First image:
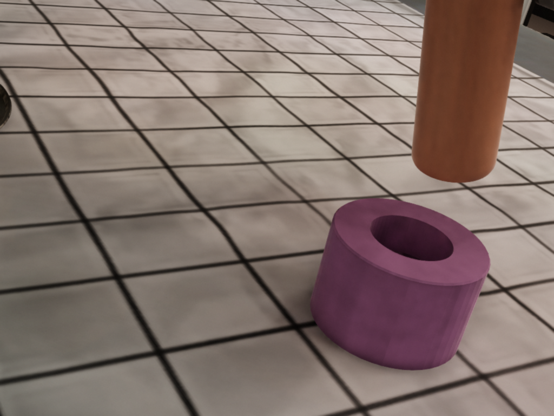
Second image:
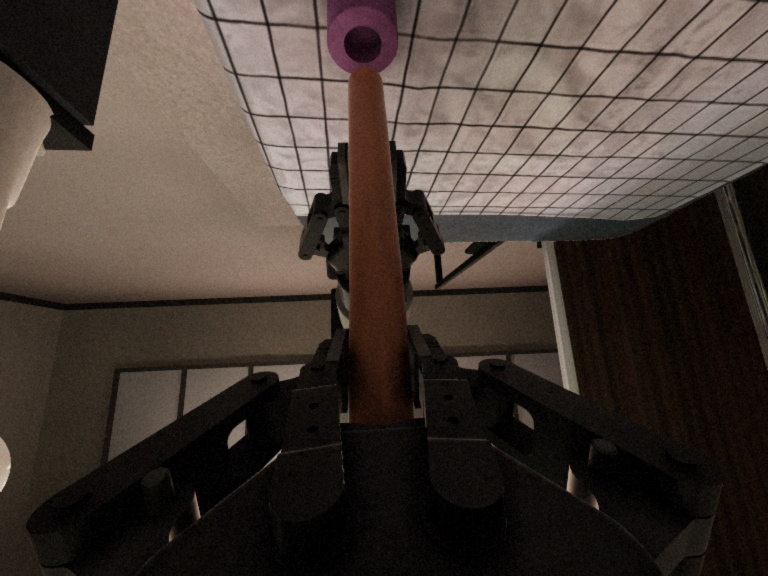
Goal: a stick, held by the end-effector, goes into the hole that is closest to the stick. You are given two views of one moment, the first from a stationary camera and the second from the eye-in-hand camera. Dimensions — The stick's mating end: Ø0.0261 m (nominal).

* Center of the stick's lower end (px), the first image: (452, 162)
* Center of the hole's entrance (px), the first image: (411, 237)
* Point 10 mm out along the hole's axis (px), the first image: (420, 210)
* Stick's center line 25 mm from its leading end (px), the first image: (462, 90)
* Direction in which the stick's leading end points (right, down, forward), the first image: [0.02, 0.81, 0.59]
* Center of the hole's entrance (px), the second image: (362, 45)
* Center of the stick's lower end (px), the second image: (365, 84)
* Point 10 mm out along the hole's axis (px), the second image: (363, 56)
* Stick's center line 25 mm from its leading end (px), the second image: (366, 104)
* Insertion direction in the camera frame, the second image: [-0.04, -0.97, 0.23]
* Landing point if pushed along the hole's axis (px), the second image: (364, 56)
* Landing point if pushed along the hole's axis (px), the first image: (428, 232)

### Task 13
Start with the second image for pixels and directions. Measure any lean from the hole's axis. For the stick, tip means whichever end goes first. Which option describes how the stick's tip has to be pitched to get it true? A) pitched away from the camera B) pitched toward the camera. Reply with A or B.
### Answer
B

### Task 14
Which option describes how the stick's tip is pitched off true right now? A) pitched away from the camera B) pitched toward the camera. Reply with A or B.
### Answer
A

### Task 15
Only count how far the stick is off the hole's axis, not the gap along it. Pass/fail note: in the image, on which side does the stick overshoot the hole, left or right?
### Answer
Right

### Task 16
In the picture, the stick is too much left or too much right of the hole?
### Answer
Too much right

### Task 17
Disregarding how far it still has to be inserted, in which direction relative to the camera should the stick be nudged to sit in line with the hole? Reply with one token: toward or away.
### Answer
toward

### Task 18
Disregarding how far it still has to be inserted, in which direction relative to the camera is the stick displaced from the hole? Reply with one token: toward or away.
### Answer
away
